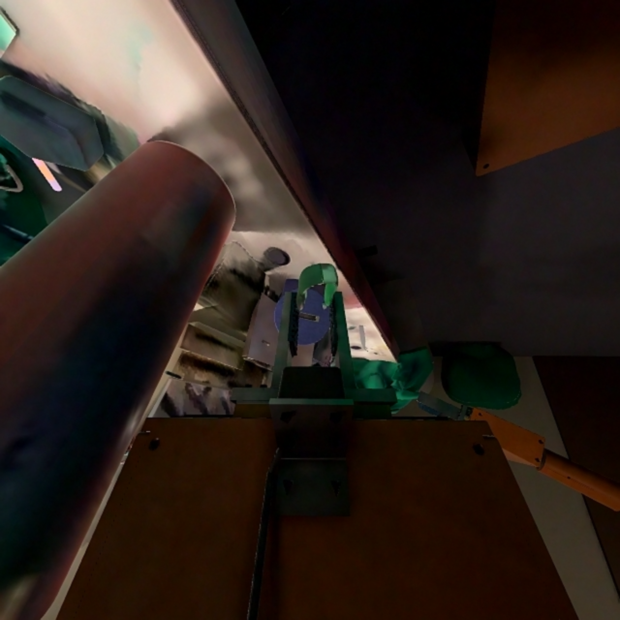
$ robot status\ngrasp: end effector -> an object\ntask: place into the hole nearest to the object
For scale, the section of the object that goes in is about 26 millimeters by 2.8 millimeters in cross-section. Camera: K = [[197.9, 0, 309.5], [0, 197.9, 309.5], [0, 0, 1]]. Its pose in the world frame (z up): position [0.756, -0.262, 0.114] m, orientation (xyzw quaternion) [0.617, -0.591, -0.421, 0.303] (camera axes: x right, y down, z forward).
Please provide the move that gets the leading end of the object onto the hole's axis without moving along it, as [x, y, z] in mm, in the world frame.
[0.5, 5.7, 2.9]

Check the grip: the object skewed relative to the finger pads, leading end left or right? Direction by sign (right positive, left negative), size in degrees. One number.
-3

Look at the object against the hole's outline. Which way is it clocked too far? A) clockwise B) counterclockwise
B

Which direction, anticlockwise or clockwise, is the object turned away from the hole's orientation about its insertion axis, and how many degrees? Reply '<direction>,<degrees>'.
anticlockwise,21

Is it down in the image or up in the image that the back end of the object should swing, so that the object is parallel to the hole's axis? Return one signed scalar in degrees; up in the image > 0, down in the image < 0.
1

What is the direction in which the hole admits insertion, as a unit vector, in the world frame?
[-0.93, 0.23, -0.29]

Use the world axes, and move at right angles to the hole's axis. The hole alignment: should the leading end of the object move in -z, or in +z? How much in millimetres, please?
2.9 mm +z
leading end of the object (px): (311, 311)
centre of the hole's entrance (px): (303, 315)
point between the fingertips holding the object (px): (313, 302)
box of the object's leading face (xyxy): [299, 308, 323, 313]
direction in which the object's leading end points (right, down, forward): [-0.02, 0.14, 0.99]
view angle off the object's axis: 8 degrees
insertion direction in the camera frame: [-0.13, 0.16, 0.98]

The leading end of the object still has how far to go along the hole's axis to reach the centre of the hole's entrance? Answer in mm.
Hard to tell when looking along the axis: probably 7 to 30 mm. A side view would settle it.
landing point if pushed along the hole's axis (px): (309, 314)
